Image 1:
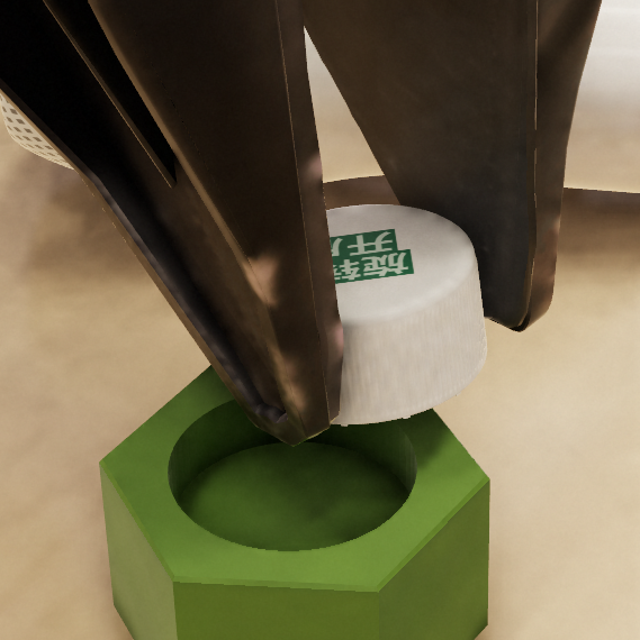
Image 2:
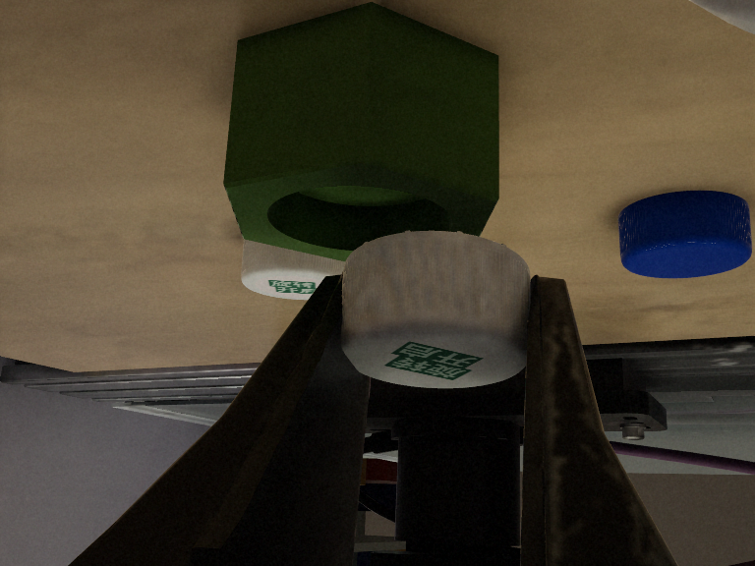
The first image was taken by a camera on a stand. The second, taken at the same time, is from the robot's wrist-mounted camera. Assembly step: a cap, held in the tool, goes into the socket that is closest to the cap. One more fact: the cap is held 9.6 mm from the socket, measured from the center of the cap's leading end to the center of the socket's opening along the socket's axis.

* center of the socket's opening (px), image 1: [291, 466]
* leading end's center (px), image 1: [367, 361]
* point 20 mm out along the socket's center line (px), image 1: [286, 342]
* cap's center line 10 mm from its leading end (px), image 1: [358, 294]
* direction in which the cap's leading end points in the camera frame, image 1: [0.17, 0.86, 0.49]
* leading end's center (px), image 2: [436, 273]
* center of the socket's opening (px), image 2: [360, 222]
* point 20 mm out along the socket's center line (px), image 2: [354, 336]
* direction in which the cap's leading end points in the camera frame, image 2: [0.07, -0.91, 0.42]
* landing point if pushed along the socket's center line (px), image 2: [437, 217]
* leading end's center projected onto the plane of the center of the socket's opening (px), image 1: [369, 420]
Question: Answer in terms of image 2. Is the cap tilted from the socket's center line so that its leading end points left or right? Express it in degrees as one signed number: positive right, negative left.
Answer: 1.5
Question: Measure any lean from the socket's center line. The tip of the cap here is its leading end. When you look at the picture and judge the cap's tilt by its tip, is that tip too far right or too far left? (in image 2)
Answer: The tip is too far right.
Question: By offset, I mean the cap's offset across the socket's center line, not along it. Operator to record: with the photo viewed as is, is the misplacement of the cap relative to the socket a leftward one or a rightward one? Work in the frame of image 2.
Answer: Rightward
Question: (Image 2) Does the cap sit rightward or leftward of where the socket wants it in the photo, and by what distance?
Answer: Rightward, 13.0 mm
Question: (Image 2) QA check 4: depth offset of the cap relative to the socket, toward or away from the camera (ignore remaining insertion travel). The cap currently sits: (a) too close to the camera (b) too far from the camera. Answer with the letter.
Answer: a
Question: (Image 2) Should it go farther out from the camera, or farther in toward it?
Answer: Farther out from the camera, 3.3 mm.
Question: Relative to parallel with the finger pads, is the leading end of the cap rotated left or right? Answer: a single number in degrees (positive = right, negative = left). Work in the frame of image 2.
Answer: -0.8
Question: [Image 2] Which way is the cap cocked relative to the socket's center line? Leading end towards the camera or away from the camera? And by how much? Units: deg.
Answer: 8.7 deg away
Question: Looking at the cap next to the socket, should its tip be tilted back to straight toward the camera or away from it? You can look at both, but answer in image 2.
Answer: Its tip should be tilted back toward the camera.
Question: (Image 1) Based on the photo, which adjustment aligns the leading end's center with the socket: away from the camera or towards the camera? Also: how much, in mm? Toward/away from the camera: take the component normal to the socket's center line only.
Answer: 8.9 mm towards
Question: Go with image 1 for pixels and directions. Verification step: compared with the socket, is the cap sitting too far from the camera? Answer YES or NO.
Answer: YES
